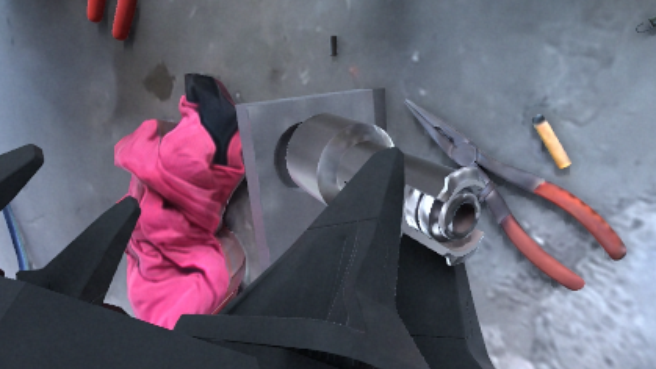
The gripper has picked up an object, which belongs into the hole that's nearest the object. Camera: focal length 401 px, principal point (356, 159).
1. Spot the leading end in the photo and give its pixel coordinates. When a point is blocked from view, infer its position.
(324, 153)
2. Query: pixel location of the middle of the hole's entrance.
(307, 156)
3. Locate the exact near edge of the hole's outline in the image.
(275, 149)
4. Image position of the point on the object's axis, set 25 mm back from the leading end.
(352, 166)
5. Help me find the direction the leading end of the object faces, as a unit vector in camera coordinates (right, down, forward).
[-0.54, -0.23, 0.81]
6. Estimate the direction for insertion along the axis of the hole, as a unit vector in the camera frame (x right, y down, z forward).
[-0.58, -0.13, 0.81]
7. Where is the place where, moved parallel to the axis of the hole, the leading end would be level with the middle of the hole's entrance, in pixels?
(289, 145)
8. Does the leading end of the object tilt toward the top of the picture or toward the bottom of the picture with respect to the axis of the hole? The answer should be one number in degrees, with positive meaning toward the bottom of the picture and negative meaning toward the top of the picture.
-5.8
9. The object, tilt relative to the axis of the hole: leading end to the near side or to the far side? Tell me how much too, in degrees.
0.7° to the far side
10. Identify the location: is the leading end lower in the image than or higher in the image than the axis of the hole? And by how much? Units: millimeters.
3.8 mm higher
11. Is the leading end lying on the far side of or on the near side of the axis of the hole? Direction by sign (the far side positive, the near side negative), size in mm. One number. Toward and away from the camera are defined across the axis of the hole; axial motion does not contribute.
-12.5
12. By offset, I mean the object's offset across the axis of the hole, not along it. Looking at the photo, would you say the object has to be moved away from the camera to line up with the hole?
Yes
